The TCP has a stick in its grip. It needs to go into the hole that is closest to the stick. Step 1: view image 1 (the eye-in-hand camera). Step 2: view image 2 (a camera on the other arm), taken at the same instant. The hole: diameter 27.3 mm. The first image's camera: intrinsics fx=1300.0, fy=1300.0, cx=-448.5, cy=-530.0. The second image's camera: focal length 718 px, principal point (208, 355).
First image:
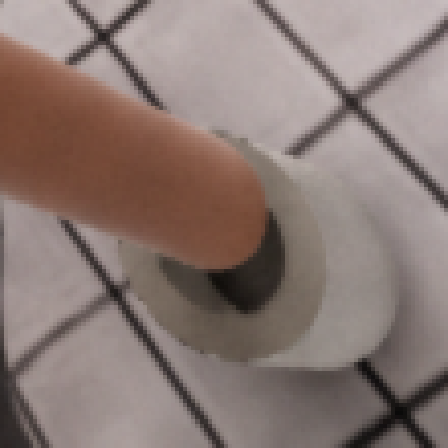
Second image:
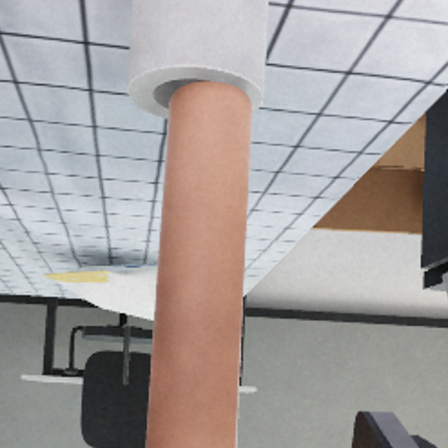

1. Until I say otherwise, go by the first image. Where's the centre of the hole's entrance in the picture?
(214, 240)
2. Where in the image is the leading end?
(206, 201)
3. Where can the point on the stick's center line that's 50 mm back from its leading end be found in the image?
(93, 151)
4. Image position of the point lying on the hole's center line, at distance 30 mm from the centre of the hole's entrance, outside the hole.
(161, 228)
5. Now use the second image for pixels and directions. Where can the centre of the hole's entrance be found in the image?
(195, 97)
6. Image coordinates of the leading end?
(211, 101)
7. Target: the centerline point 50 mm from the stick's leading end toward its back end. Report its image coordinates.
(203, 255)
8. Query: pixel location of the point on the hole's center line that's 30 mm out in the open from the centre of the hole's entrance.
(190, 190)
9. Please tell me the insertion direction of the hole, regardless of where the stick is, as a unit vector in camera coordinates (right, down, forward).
[0.05, -1.00, 0.06]
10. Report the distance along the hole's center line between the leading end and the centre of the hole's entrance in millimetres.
3 mm
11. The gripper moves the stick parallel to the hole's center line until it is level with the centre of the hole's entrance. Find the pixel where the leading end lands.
(211, 92)
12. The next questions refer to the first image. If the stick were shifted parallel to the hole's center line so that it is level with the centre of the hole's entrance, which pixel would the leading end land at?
(211, 202)
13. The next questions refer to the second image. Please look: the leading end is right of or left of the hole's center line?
Right
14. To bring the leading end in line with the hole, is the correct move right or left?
Left
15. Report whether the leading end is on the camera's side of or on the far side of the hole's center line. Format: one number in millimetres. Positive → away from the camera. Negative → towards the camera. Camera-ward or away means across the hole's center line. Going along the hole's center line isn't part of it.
-5
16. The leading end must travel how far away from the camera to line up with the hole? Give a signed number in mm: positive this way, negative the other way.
+5
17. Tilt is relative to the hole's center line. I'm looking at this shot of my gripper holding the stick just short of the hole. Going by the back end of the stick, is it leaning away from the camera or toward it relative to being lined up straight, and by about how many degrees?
Toward the camera, 6.2°
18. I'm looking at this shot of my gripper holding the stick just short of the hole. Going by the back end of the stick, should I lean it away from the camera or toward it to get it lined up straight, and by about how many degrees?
Away from the camera, 6.2°
